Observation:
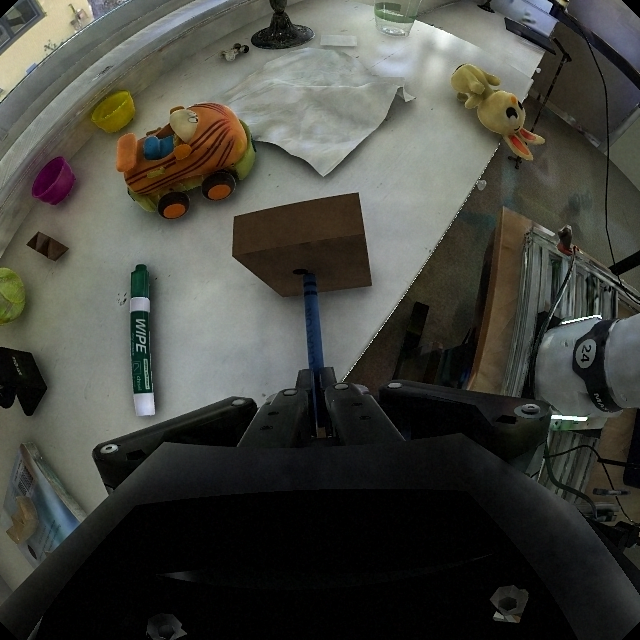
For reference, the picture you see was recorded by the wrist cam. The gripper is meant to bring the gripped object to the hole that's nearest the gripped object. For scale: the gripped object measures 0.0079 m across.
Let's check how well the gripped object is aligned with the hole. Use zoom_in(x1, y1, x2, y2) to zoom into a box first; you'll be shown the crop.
zoom_in(250, 240, 350, 340)
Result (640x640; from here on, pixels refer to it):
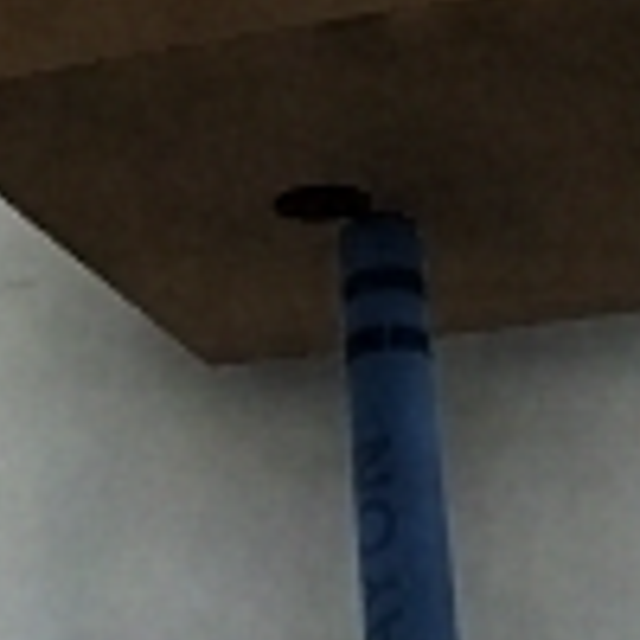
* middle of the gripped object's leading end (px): x=378, y=228
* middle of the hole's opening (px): x=322, y=203
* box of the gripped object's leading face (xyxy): [337, 207, 419, 249]
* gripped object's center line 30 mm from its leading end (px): x=402, y=534
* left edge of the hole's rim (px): x=271, y=206
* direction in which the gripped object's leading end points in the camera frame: [-0.08, -0.92, 0.38]
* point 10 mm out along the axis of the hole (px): x=328, y=307
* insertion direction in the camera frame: [-0.07, -0.98, 0.21]
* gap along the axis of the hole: 2.4 mm
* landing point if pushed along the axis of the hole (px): x=377, y=204
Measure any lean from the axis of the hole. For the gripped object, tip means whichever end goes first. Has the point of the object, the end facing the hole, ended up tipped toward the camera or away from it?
Away from it
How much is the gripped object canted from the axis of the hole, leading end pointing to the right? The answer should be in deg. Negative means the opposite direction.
-0.4
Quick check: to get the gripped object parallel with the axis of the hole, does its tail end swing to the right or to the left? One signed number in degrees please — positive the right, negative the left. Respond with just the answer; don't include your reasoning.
-0.4
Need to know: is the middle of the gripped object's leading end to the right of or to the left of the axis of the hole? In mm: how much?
right, 5.0 mm
